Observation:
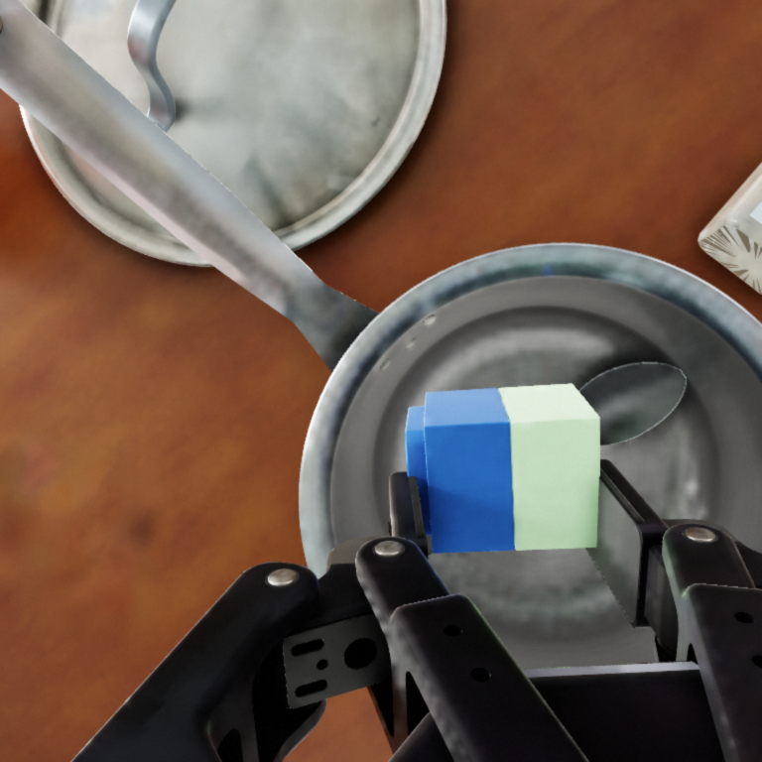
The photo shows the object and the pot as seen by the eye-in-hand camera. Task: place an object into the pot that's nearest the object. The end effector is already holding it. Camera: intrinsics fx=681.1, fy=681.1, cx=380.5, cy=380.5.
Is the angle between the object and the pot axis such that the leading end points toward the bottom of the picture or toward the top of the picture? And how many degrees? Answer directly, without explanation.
Up, 12.8 degrees

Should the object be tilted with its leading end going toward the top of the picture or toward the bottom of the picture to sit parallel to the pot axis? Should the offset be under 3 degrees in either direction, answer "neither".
Down

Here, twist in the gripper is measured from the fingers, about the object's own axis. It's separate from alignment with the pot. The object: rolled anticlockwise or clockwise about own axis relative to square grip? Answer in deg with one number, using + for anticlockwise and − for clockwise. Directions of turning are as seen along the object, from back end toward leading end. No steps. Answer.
2.3

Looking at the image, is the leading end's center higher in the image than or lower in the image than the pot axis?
Higher

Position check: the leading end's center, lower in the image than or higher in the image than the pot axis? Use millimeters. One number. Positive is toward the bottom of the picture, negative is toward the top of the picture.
-20.5
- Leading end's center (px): x=500, y=443
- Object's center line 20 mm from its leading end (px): x=508, y=470
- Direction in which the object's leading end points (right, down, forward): [0.08, -0.23, 0.97]

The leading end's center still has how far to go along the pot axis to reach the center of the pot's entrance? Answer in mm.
Can't tell exactly when looking along the axis: roughly 11 to 33 mm. A look from the side would settle it.
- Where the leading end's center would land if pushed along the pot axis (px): x=499, y=437
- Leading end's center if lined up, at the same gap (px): x=559, y=520
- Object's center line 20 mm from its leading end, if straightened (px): x=501, y=452
